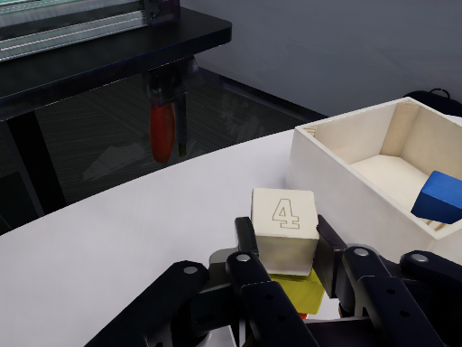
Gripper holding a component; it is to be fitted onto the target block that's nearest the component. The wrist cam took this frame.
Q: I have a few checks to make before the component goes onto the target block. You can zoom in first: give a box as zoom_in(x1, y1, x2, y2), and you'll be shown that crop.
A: zoom_in(210, 170, 370, 330)
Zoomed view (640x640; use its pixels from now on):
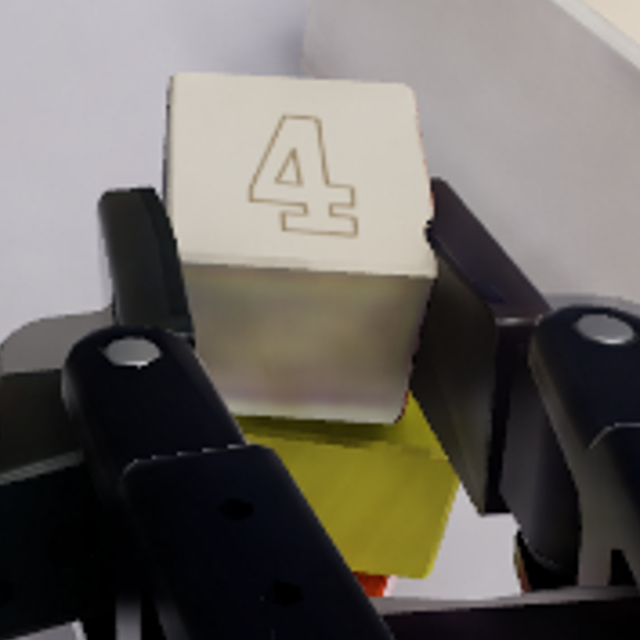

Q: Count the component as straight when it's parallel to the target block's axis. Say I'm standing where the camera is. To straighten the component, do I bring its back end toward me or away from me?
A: Away

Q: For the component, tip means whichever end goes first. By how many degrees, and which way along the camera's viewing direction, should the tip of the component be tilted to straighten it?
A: 3° toward the camera

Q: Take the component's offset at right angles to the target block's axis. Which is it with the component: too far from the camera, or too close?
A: Too close to the camera, 4.1 mm.

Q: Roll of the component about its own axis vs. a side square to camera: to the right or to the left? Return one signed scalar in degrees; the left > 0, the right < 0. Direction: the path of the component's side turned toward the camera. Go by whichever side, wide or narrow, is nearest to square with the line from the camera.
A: -10

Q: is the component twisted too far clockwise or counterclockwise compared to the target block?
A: counterclockwise

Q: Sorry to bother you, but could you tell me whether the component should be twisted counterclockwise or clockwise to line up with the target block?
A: Clockwise

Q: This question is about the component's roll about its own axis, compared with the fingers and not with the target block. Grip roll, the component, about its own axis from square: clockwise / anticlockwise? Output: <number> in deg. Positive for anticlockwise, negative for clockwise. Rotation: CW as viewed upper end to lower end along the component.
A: -7
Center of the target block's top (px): [345, 345]
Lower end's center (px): [272, 319]
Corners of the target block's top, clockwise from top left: [234, 245], [454, 271], [472, 460], [222, 428]
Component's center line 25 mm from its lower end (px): [294, 184]
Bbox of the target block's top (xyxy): [222, 245, 472, 460]
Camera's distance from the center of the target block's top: 19.4 cm
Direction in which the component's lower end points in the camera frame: [-0.01, 0.76, 0.65]
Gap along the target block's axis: 6.6 mm
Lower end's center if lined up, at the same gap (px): [352, 311]
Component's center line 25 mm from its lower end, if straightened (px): [296, 176]
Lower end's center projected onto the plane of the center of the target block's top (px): [267, 352]
